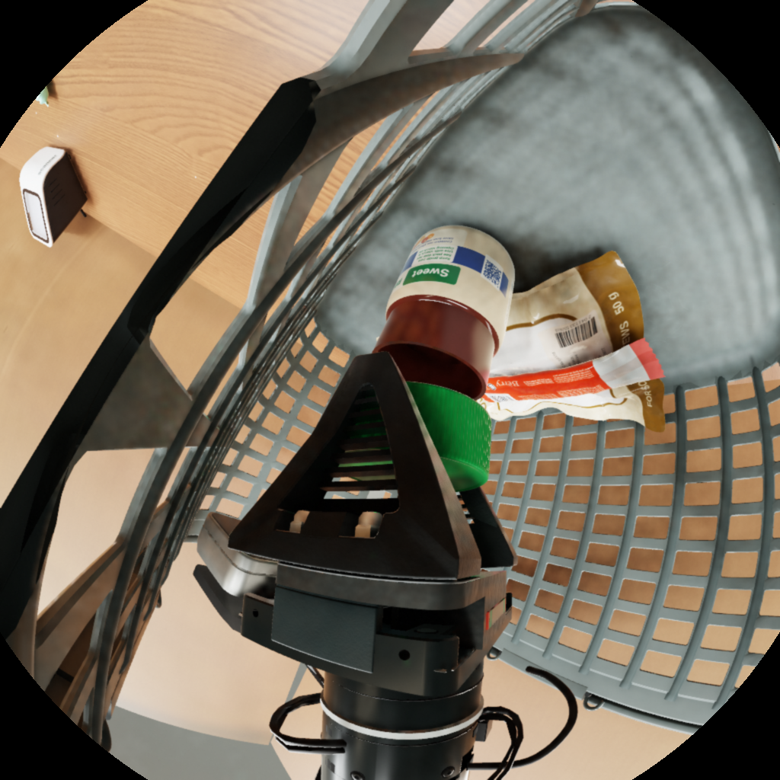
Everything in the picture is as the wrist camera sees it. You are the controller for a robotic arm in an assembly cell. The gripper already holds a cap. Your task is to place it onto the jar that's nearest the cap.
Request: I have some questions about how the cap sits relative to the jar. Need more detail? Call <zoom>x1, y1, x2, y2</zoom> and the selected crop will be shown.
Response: <zoom>320, 280, 570, 530</zoom>
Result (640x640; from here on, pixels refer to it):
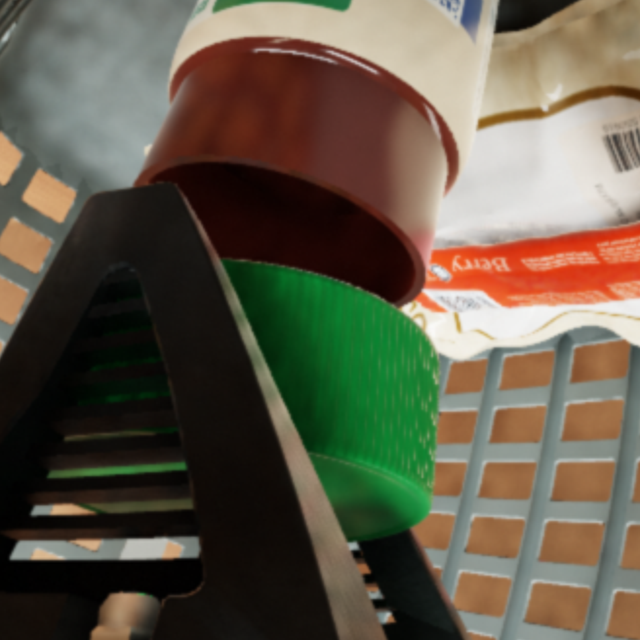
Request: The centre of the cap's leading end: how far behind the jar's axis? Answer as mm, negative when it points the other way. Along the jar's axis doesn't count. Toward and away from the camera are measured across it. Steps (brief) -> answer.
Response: Leading end at (238, 361), jar at (274, 247)
Gap along the axis ≈ 26.1 mm
Pushed straight on, it lands at (284, 230)
Its miss has a component of 18.7 px toward the viewer
Scale that way ≈ 2.32 px/mm
Offset = 18.7 / 2.32 = 8.1 mm
=> -8.1
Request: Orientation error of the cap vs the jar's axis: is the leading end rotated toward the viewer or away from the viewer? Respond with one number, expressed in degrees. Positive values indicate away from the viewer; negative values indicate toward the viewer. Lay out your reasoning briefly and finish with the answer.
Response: Leading end at (238, 361)
10 mm back along its center line: (231, 416)
If it were straight, that would be at (218, 415)
The difference has a component of 1.8 px toward the viewer
At about 1.3 px/mm, that's 1.8 / 1.3 = 1.4 mm
Its rear end leans asin(1.4 / 10) = 8° that way, so its leading end points away from the viewer
=> 8
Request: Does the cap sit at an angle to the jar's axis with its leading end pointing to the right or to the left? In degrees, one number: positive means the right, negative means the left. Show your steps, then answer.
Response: Leading end at (238, 361)
10 mm back along its center line: (231, 416)
If it were straight, that would be at (218, 415)
The difference has a component of 12.4 px to the right
At about 6.05 px/mm, that's 12.4 / 6.05 = 2.0 mm
Its rear end leans asin(2.0 / 10) = 12° that way, so its leading end points to the left
=> -12
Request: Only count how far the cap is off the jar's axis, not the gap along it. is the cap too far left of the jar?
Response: no
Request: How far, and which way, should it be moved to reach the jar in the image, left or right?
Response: 0.8 mm left
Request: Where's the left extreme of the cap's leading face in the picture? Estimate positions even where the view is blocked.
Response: (42, 328)
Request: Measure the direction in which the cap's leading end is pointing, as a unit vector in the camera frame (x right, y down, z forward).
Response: [0.14, -0.86, 0.48]
